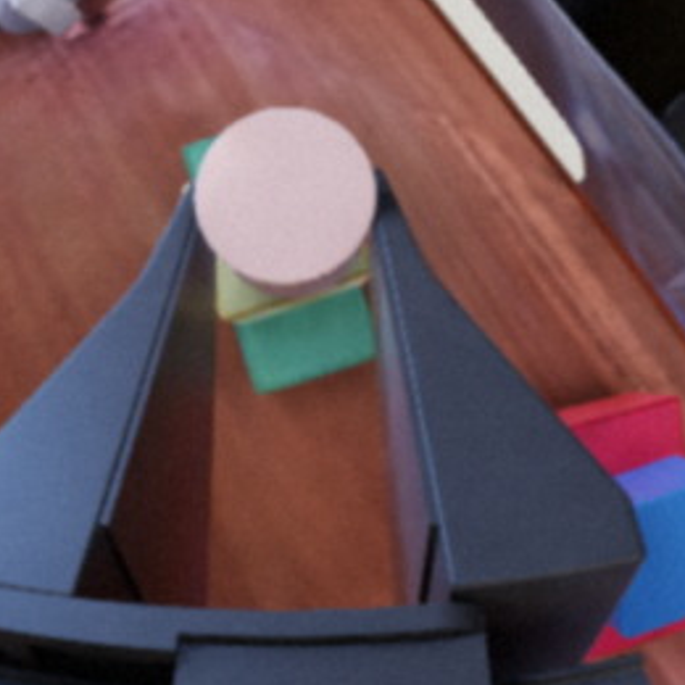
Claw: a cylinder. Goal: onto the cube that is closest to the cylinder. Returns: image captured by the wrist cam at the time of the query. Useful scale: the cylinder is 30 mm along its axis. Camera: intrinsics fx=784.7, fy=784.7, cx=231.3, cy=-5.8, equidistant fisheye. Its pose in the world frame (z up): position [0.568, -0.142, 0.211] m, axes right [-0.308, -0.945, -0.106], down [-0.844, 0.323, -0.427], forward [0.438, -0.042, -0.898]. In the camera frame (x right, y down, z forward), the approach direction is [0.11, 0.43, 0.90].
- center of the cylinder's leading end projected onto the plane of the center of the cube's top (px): [291, 226]
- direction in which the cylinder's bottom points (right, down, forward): [0.11, 0.45, 0.89]
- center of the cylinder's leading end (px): [291, 225]
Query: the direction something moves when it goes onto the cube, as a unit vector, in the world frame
[0.00, 0.00, -1.00]
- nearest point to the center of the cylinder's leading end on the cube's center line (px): [274, 228]
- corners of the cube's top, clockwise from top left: [177, 185], [324, 134], [376, 272], [222, 325]
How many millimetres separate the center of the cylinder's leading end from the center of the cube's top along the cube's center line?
Unclear from nearly end-on: roughly 0 to 11 mm. A look from the side would settle it.
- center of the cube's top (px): [274, 229]
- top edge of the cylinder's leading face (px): [290, 154]
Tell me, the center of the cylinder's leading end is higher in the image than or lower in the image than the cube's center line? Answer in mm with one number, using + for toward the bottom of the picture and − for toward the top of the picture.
0
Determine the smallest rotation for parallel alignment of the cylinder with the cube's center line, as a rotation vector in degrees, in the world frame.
[0, -1, 0]
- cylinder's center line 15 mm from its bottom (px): [288, 210]
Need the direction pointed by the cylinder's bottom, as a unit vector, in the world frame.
[-0.02, 0.01, -1.00]
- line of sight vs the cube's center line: 9°
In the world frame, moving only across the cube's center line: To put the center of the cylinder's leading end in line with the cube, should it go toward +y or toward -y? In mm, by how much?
3 mm +y
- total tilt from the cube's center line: 1°
